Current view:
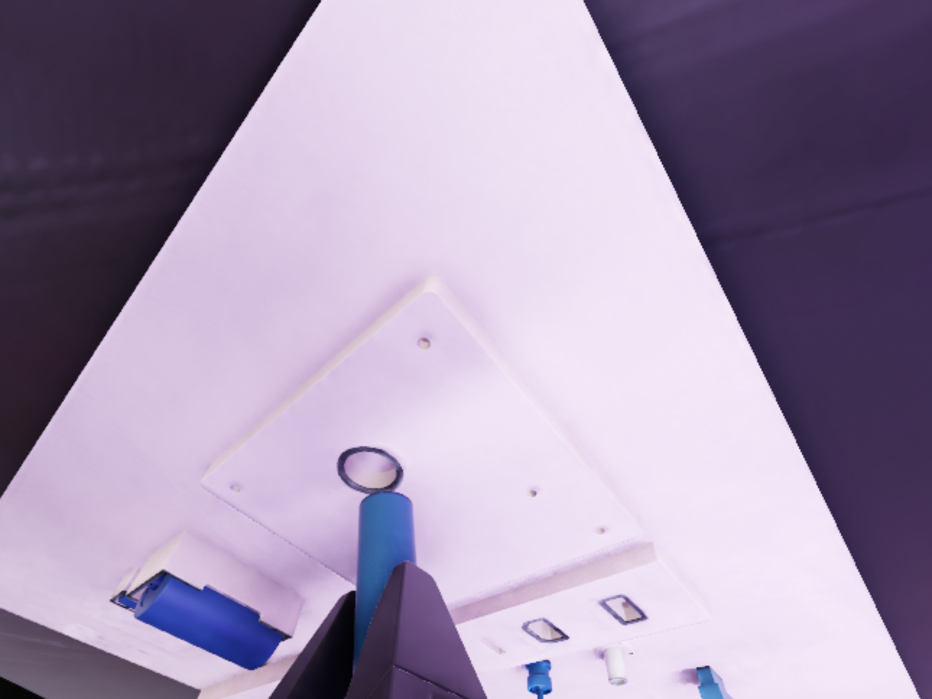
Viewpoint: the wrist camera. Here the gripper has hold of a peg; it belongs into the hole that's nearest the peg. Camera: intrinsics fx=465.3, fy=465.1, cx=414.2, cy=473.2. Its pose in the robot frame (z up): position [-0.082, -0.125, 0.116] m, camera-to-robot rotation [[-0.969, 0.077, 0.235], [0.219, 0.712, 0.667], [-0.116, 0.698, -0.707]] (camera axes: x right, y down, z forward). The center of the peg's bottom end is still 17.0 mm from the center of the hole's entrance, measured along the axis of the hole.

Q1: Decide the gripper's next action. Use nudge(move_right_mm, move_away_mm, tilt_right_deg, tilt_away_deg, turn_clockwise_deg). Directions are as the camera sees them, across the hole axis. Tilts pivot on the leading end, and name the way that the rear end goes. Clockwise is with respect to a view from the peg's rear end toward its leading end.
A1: nudge(-7.4, 4.6, -10, -1, 0)
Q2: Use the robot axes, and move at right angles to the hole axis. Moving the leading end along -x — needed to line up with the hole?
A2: No
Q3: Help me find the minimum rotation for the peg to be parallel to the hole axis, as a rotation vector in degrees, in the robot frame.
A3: [5, 9, 0]
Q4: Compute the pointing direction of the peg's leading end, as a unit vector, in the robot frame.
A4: [0.15, -0.09, -0.98]
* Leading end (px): [386, 507]
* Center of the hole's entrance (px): [370, 471]
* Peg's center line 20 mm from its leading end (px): [387, 567]
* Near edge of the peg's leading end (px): [391, 489]
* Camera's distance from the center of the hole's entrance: 15.1 cm
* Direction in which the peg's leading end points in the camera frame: [-0.05, -0.74, 0.67]
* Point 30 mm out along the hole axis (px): [350, 546]
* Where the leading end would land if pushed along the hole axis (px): [394, 467]
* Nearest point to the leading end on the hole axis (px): [359, 511]
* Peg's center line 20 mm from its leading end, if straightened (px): [374, 564]
